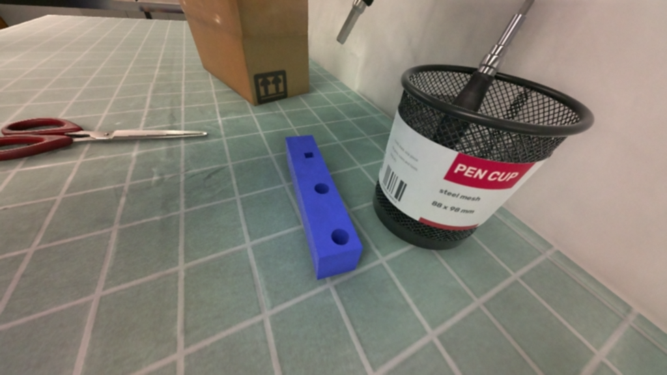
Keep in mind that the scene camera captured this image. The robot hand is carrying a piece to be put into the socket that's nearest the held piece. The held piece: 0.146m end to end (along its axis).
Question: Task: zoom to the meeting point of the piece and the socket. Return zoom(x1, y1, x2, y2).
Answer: zoom(220, 0, 480, 260)
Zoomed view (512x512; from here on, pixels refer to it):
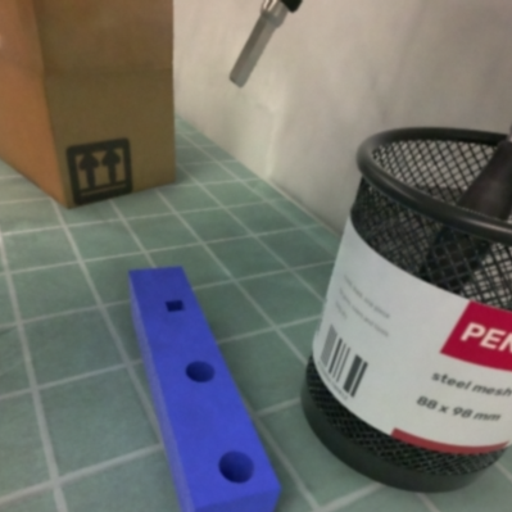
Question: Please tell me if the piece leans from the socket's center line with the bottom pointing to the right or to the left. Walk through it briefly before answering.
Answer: Bottom at x=235, y=83
10 mm back along its center line: x=262, y=34
If it were straight, that would be at x=240, y=24
The difference has a component of 22.6 px to the right
At about 4.9 px/mm, that's 22.6 / 4.9 = 4.6 mm
Its tail end leans asin(4.6 / 10) = 27° that way, so its bottom points to the left
So: Left
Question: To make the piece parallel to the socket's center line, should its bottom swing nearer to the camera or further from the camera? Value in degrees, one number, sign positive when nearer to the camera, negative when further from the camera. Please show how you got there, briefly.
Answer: If it were straight, the piece would be seen about 81° from end-on
It's seen about 86° from end-on
Its tail end leans 86 - 81 = 5° further from the camera, so its bottom points nearer to the camera
So: -5
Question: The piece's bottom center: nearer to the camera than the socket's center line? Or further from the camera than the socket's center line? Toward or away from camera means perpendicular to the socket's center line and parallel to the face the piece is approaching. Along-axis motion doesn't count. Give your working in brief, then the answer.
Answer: Bottom at x=235, y=83, socket at x=200, y=371
Gap along the axis ≈ 84.9 mm
Pushed straight in, it lands at x=209, y=365
Its miss has a component of 7.2 px further from the camera
Scale that way ≈ 1.94 px/mm
Offset = 7.2 / 1.94 = 3.7 mm
So: Further
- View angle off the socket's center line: 46 degrees
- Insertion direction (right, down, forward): [-0.09, 0.72, 0.69]
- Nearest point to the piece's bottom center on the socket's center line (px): x=220, y=85
